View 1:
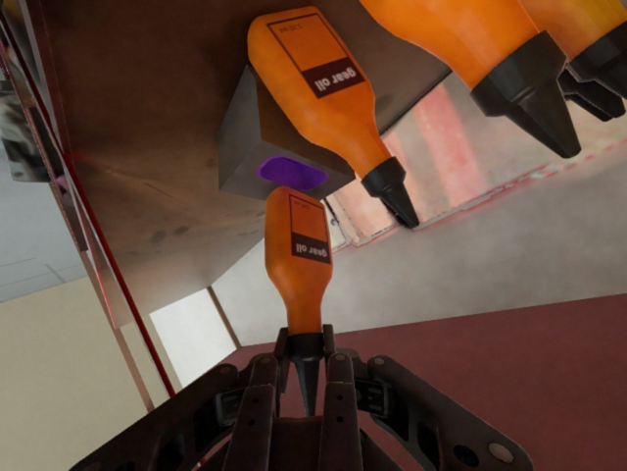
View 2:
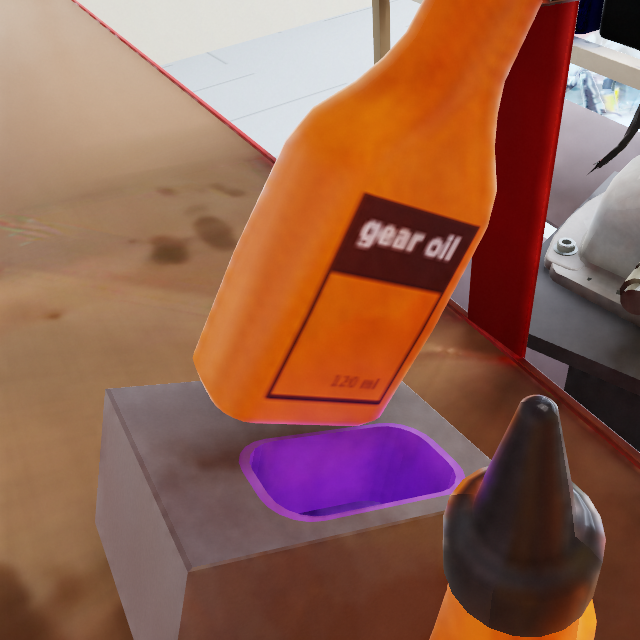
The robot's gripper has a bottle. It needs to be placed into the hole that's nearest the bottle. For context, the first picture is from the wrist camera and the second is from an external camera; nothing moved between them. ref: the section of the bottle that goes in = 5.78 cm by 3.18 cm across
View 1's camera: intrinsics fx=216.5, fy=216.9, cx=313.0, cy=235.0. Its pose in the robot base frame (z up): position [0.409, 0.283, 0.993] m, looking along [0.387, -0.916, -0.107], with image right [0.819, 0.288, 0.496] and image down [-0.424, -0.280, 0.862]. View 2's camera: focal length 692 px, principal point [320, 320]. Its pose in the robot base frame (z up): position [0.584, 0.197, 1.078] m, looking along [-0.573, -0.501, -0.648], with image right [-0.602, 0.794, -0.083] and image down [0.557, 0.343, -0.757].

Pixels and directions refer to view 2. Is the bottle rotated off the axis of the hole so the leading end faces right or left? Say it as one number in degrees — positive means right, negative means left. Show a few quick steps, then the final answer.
Leading end at [286, 394]
50 mm back along its center line: [363, 240]
If it were straight, that would be at [319, 225]
The difference has a component of 46.5 px right
At about 3.93 px/mm, that's 46.5 / 3.93 = 11.8 mm
Its tail end leans asin(11.8 / 50) = 14° that way, so its leading end points left
Final answer: -14
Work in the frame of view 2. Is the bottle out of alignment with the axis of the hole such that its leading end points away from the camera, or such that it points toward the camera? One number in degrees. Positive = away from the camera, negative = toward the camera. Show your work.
If it were straight, the bottle would be seen about 61° from end-on
It's seen about 60° from end-on
Its tail end leans 61 - 60 = 1° toward the camera, so its leading end points away from the camera
Final answer: 1
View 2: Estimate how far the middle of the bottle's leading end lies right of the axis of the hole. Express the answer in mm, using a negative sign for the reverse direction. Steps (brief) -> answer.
Leading end at [286, 394], hole at [355, 466]
Gap along the axis ≈ 13.2 mm
Pushed straight in, it lands at [278, 433]
Its miss has a component of 82.2 px left
Scale that way ≈ 3.52 px/mm
Offset = 82.2 / 3.52 = 23.4 mm
Final answer: -23.4
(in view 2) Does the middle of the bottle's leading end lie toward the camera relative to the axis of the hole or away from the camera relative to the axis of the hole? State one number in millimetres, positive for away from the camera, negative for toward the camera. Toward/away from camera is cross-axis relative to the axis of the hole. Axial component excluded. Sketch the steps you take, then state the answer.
View 2: leading end at [286, 394], hole at [355, 466]
View 1: leading end at [296, 202], hole at [294, 175]
Let g be the gap along the axis, d the offset away from view 2's camera, and s the offset to the right in view 2
s ≈ -23.3 mm
In view 2 it looks 14.1 mm out along the axis: 0.83 g + 0.55 d + 0.04 s = 14.1
In view 1 it looks -1.7 mm across the axis (right is positive): -0.97 d - 0.24 s = -1.7
Solving: g = 13.1 mm, d = 7.5 mm
Final answer: 7.5
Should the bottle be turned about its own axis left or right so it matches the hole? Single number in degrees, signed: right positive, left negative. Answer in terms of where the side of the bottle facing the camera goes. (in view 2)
-2
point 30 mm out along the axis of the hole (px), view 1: [299, 207]
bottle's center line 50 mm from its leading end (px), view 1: [299, 249]
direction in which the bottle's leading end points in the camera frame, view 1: [-0.09, -0.86, 0.50]
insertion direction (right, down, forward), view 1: [-0.14, -0.95, 0.28]
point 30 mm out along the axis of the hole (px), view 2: [379, 371]
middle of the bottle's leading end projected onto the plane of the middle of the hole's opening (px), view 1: [294, 189]
